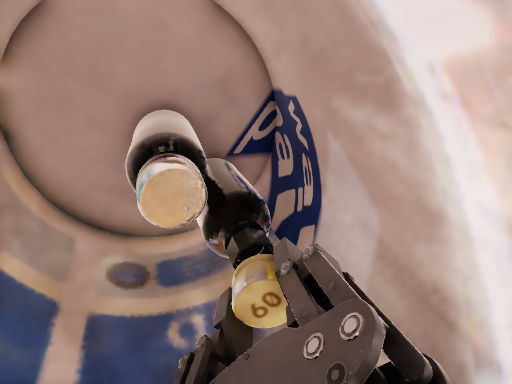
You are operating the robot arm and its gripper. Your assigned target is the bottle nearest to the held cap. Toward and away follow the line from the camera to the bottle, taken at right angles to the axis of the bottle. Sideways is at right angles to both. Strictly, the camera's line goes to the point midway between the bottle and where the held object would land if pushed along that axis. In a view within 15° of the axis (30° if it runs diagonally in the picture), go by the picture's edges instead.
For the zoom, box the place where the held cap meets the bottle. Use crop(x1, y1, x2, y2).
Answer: crop(180, 200, 310, 330)
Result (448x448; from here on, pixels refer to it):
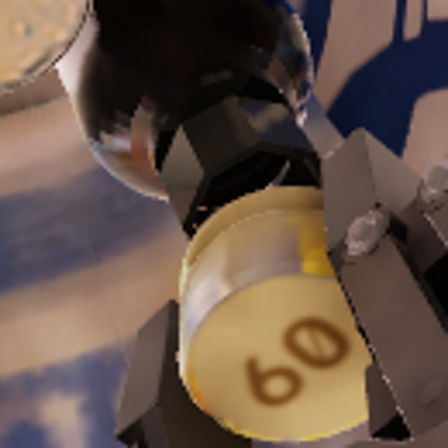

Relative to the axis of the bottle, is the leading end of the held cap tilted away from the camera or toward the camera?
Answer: away

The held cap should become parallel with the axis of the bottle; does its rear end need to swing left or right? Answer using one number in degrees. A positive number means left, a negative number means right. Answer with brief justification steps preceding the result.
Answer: Leading end at [290, 272]
10 mm back along its center line: [293, 324]
If it were straight, that would be at [318, 323]
The difference has a component of 22.4 px left
At about 8.37 px/mm, that's 22.4 / 8.37 = 2.7 mm
Its rear end leans asin(2.7 / 10) = 16° that way, so its leading end points right
Final answer: -16

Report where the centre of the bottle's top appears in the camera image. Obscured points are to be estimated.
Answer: [261, 212]

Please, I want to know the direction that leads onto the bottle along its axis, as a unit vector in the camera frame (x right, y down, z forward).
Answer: [-0.31, -0.37, 0.87]

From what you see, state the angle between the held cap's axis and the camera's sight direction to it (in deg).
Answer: 37

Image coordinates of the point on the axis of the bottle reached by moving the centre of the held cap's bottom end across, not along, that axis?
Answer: [295, 271]

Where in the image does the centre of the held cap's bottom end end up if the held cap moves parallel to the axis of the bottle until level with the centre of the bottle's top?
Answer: [257, 212]

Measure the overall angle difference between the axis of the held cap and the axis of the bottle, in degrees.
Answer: 18
